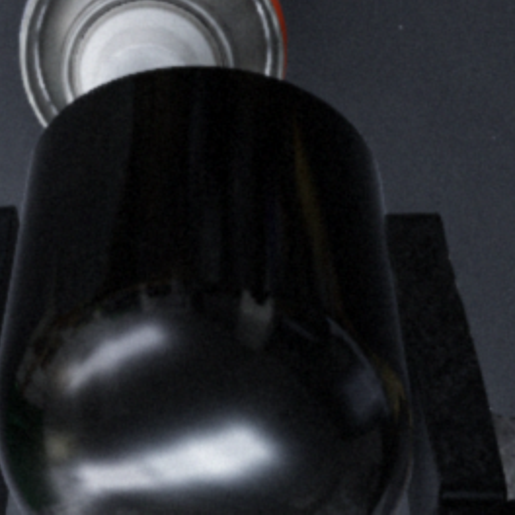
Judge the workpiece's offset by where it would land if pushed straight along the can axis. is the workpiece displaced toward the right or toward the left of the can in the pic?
toward the right
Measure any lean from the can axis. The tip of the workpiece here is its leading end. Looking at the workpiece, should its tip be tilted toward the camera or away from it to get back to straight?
away
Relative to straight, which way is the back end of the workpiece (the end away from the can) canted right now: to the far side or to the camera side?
Far side
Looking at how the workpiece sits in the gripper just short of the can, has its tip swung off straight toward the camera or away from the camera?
Its tip has swung 26° toward the camera.
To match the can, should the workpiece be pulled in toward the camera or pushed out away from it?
Pulled in
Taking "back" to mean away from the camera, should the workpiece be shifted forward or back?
forward
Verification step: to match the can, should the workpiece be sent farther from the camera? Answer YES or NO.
NO
